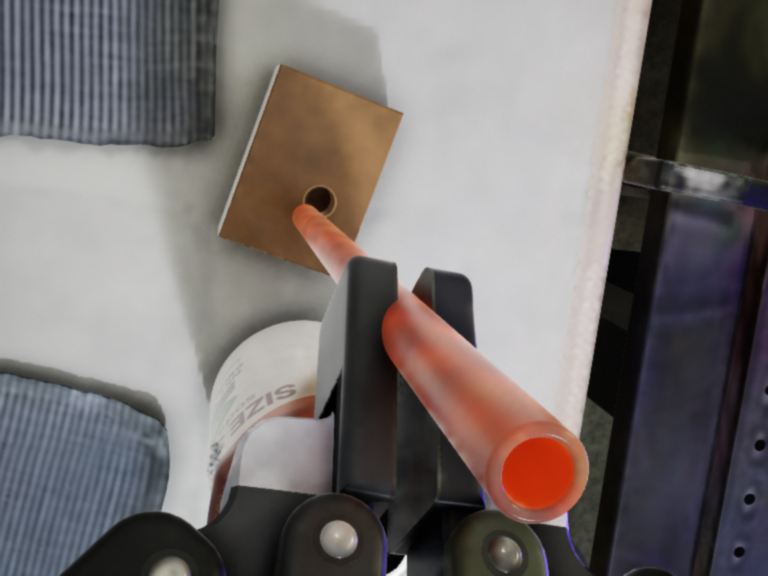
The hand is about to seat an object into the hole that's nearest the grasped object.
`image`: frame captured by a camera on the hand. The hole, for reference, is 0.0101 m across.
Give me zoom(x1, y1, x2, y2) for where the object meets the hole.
zoom(250, 170, 350, 270)
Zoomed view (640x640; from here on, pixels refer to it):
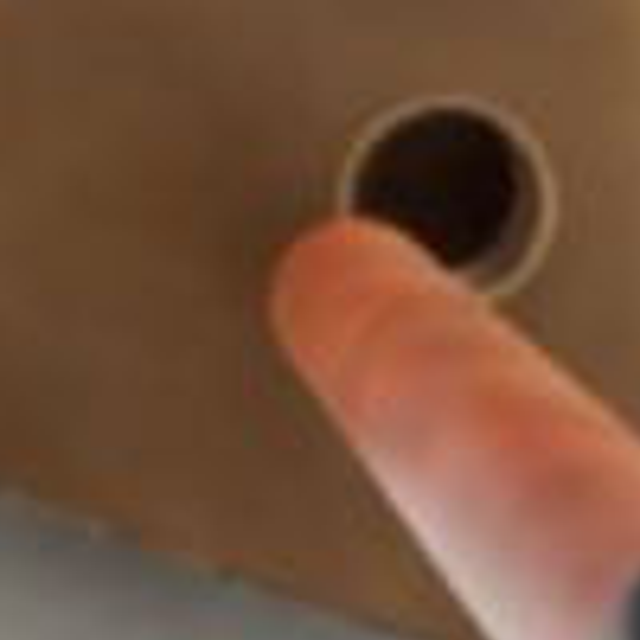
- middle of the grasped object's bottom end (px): (354, 303)
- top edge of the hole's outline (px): (445, 107)
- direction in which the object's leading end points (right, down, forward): [-0.17, -0.17, 0.97]
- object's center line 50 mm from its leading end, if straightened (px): (465, 439)
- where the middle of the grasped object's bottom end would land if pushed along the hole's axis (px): (339, 283)
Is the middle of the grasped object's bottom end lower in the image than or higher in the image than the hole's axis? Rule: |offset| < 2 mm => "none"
lower
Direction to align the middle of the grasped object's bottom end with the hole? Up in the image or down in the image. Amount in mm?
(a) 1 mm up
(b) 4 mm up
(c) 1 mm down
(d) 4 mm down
b
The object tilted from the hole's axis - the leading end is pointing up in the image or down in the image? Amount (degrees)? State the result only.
down, 1°
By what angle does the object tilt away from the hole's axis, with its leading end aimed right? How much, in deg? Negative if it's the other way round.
1
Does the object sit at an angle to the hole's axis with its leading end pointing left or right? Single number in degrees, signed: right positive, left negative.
1
